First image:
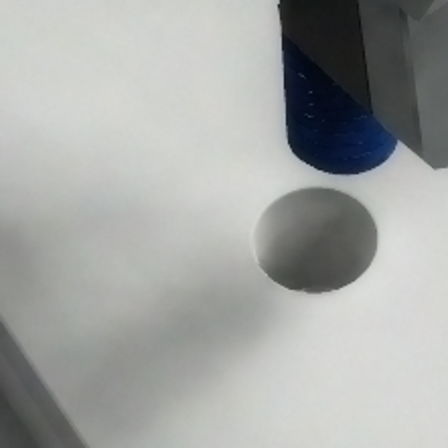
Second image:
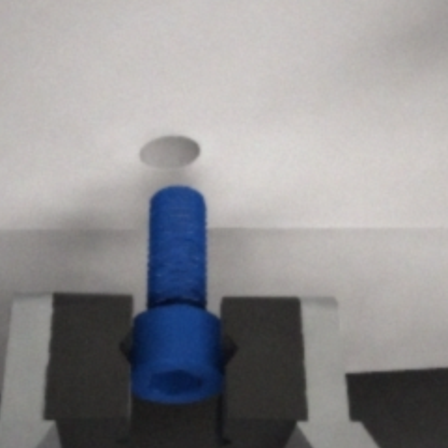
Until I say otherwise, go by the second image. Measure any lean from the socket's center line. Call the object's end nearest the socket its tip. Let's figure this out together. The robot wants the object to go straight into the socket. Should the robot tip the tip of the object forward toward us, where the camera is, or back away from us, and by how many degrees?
Forward toward us, 6 degrees.

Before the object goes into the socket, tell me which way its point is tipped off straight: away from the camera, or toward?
Away

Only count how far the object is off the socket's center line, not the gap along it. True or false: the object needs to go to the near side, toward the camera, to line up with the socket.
False

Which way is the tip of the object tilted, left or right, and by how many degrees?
Right, 7 degrees

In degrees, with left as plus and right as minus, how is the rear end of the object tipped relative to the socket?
+7°
